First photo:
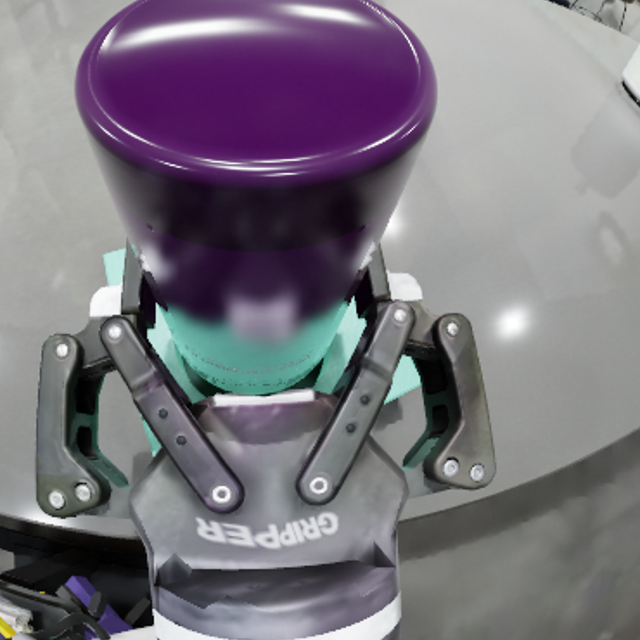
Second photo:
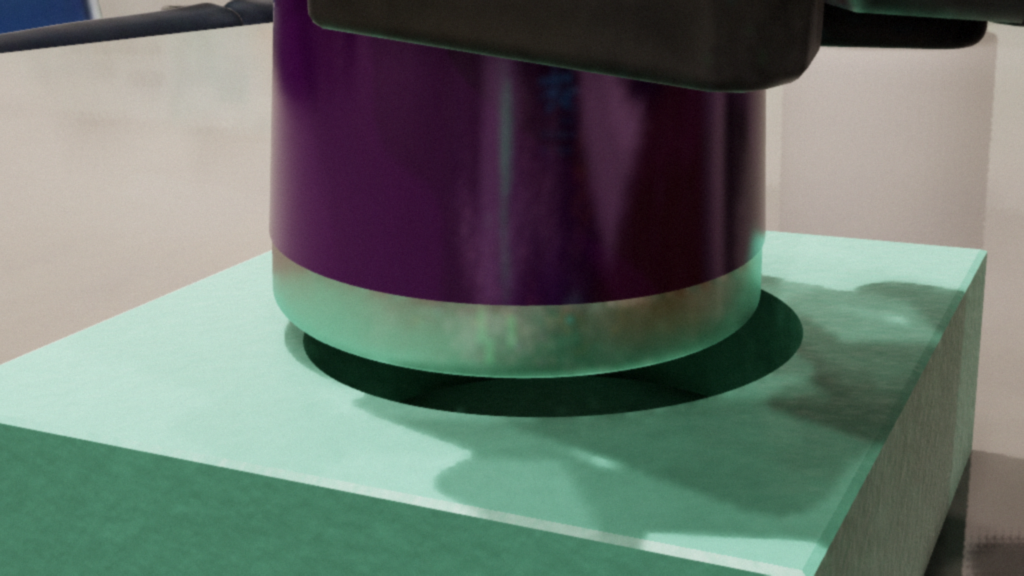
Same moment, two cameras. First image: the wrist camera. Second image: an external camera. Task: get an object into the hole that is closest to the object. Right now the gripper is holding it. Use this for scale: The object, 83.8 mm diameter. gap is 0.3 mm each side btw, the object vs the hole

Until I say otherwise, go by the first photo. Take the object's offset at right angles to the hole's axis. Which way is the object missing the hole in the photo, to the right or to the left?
It's missing it to the left.
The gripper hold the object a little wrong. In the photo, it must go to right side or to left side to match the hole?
Right side
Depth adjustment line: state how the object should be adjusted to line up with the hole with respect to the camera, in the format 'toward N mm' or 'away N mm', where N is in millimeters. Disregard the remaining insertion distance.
toward 8 mm
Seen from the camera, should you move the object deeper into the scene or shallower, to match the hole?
Shallower
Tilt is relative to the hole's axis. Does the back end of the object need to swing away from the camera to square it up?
Yes
